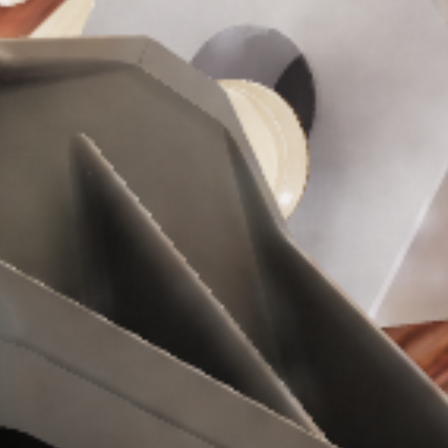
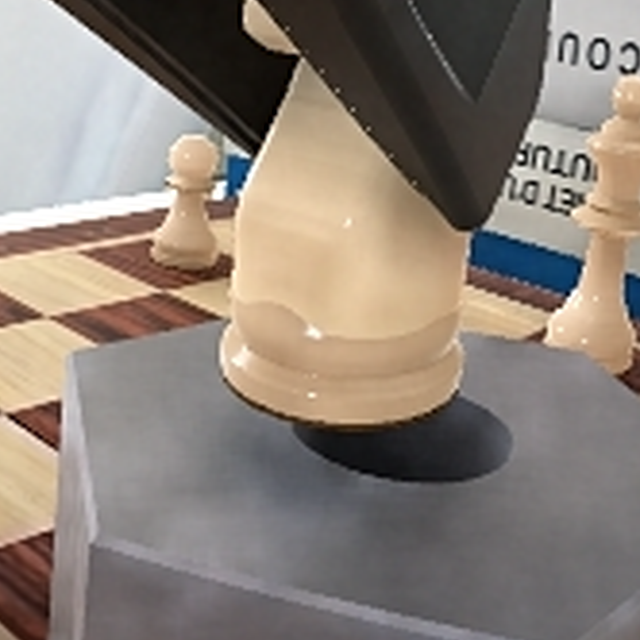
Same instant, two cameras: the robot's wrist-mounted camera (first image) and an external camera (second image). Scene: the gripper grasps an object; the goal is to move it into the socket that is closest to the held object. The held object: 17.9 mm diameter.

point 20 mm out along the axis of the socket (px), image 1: [149, 91]
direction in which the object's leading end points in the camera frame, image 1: [0.48, -0.08, 0.87]
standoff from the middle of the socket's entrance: 5.9 mm
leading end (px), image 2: [340, 372]
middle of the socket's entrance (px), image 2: [401, 426]
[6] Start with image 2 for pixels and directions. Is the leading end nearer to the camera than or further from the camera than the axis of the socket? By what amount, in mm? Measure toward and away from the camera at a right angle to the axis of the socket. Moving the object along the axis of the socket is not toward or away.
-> nearer, 4.9 mm
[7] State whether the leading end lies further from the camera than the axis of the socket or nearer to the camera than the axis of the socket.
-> nearer
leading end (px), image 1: [239, 160]
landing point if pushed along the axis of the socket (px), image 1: [265, 162]
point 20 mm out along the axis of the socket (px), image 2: [440, 184]
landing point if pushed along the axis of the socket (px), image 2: [329, 443]
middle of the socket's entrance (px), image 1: [245, 103]
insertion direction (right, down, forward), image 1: [0.51, 0.00, 0.86]
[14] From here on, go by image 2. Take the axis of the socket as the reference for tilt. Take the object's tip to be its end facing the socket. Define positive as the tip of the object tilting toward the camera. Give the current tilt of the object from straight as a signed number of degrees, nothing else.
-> -3
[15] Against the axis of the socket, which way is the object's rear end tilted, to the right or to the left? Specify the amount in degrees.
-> left, 3 degrees
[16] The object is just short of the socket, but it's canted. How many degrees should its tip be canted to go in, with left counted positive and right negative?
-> +3°
